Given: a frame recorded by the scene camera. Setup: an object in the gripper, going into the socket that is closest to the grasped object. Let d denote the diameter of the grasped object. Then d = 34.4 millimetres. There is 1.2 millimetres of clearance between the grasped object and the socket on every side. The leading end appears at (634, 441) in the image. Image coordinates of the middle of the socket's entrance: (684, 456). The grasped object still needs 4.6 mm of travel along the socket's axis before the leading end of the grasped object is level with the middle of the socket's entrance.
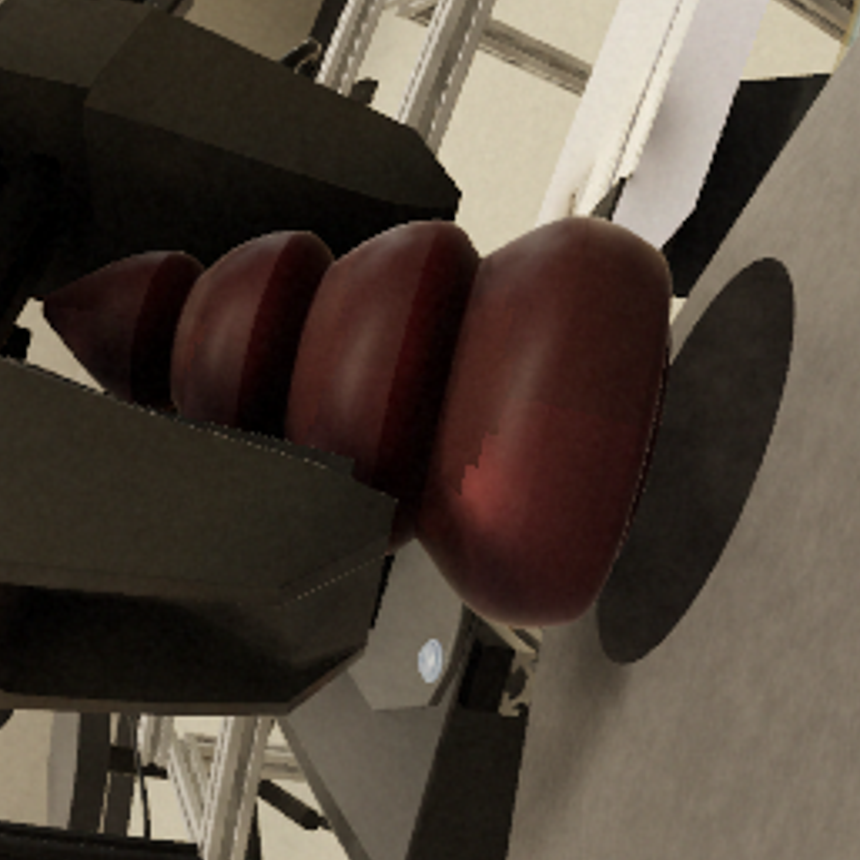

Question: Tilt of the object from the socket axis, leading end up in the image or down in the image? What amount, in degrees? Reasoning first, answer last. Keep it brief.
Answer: Leading end at (634, 441)
50 mm back along its center line: (69, 310)
If it were straight, that would be at (81, 223)
The difference has a component of 87.6 px down in the image
At about 12.19 px/mm, that's 87.6 / 12.19 = 7.2 mm
Its rear end leans asin(7.2 / 50) = 8° that way, so its leading end points up in the image
Answer: up, 8°

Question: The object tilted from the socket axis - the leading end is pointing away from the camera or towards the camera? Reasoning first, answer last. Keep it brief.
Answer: If it were straight, the object would be seen about 77° from end-on
It's seen about 81° from end-on
Its rear end leans 81 - 77 = 4° away from the camera, so its leading end points towards the camera
Answer: towards

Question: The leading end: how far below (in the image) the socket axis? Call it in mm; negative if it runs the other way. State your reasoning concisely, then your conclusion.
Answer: Leading end at (634, 441), socket at (684, 456)
Gap along the axis ≈ 4.6 mm
Pushed straight in, it lands at (683, 460)
Its miss has a component of 4.3 px down in the image
Scale that way ≈ 11.75 px/mm
Offset = 4.3 / 11.75 = 0.4 mm
Answer: 0.4

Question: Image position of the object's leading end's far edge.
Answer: (611, 430)

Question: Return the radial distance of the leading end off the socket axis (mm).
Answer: 0.5 mm
